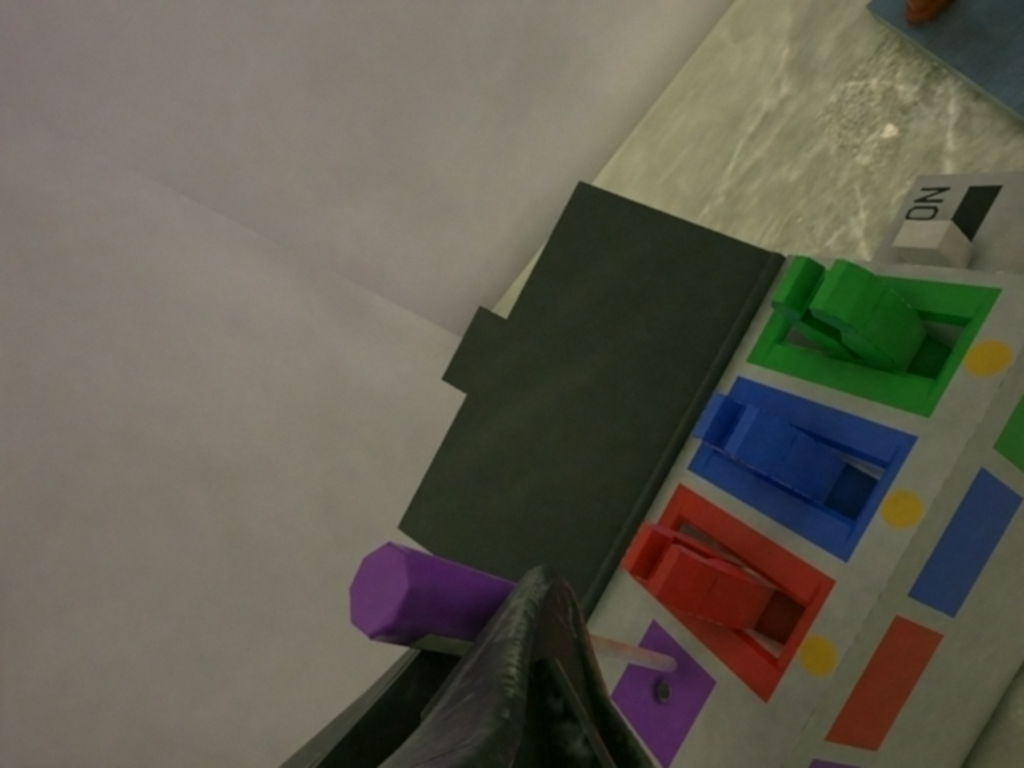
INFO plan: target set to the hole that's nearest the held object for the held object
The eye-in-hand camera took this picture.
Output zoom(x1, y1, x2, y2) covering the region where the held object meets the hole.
zoom(600, 580, 760, 740)
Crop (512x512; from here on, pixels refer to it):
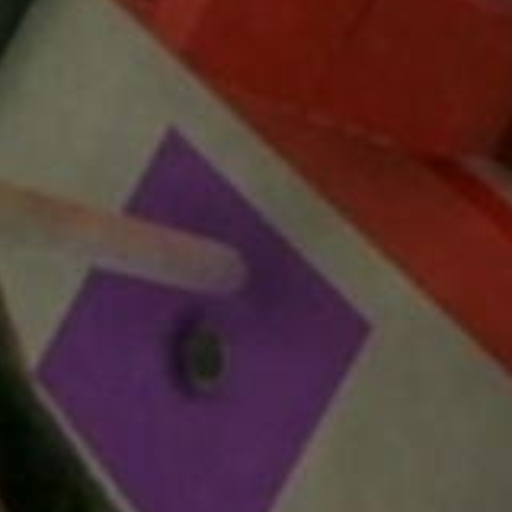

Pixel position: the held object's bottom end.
(236, 274)

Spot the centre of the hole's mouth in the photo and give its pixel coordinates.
(189, 352)

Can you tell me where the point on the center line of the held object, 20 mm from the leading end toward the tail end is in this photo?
(151, 251)

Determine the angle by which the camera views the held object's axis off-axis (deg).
24

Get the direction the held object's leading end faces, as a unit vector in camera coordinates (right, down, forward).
[0.60, 0.43, 0.68]

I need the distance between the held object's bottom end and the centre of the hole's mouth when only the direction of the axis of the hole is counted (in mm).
3

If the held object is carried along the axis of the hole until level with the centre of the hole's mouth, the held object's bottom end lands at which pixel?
(256, 279)

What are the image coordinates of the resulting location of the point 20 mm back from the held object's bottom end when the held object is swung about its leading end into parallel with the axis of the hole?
(105, 239)

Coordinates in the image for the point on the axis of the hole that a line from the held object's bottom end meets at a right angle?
(169, 348)

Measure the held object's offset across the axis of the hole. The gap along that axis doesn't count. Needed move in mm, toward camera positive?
-8 mm

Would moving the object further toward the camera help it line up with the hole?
No

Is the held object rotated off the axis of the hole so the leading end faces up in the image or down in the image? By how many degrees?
0°

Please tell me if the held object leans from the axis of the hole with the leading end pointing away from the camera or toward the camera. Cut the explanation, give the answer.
Away

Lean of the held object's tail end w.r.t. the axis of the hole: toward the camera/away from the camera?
Toward
